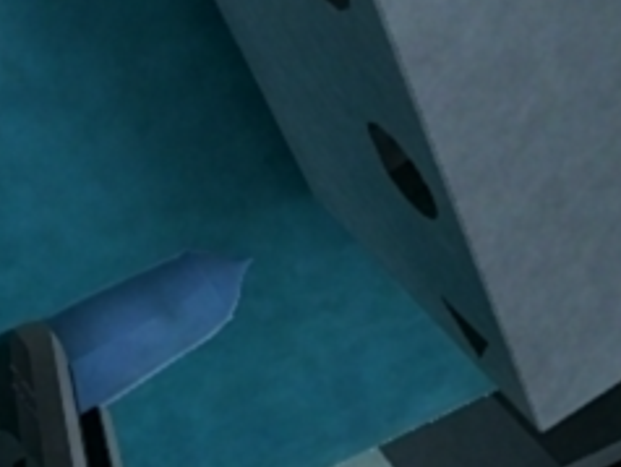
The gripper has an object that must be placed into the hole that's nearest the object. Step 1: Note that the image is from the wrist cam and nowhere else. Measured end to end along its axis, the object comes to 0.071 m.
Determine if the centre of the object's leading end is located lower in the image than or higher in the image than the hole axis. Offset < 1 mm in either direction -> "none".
Higher
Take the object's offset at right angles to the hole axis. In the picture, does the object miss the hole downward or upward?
It misses upward in the picture.
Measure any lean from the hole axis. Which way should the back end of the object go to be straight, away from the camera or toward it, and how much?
Away from the camera, 3 degrees.
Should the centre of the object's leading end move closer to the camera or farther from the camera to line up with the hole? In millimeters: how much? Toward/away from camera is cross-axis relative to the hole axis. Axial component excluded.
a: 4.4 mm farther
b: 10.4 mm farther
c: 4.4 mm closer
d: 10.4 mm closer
c
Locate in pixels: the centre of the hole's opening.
[401, 171]
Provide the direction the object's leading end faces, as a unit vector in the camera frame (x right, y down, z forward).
[0.86, -0.50, 0.02]
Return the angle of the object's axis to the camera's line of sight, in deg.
83 deg
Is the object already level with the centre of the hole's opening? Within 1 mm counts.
No
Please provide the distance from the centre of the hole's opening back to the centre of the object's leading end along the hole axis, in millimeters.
26.3 mm
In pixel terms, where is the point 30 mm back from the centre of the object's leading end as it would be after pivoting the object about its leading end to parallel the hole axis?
[101, 360]
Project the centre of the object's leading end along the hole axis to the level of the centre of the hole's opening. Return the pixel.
[389, 165]
